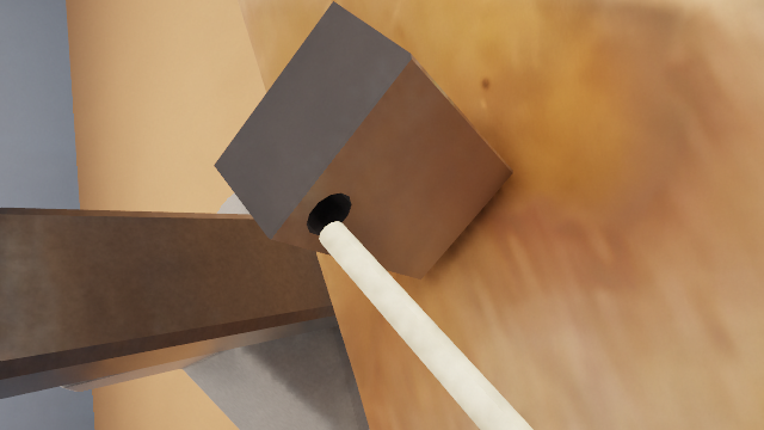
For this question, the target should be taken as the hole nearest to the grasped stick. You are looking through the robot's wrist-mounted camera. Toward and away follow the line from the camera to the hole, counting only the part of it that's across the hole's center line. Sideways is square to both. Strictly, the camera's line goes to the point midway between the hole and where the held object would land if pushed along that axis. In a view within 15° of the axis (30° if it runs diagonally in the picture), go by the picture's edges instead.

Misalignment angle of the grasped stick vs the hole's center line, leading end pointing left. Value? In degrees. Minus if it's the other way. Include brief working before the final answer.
Leading end at [331, 232]
30 mm back along its center line: [455, 371]
If it were straight, that would be at [454, 373]
The difference has a component of 2.6 px right
At about 7.59 px/mm, that's 2.6 / 7.59 = 0.3 mm
Its rear end leans asin(0.3 / 30) = 1° that way, so its leading end points left
=> 1

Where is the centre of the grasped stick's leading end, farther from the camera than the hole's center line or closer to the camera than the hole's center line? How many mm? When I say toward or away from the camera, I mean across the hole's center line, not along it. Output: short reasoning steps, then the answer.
Leading end at [331, 232], hole at [329, 214]
Gap along the axis ≈ 4.8 mm
Pushed straight in, it lands at [316, 215]
Its miss has a component of 8.2 px closer to the camera
Scale that way ≈ 3.44 px/mm
Offset = 8.2 / 3.44 = 2.4 mm
=> 2.4 mm closer
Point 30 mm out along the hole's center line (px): [443, 341]
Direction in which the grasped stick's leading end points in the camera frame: [-0.60, -0.59, 0.54]
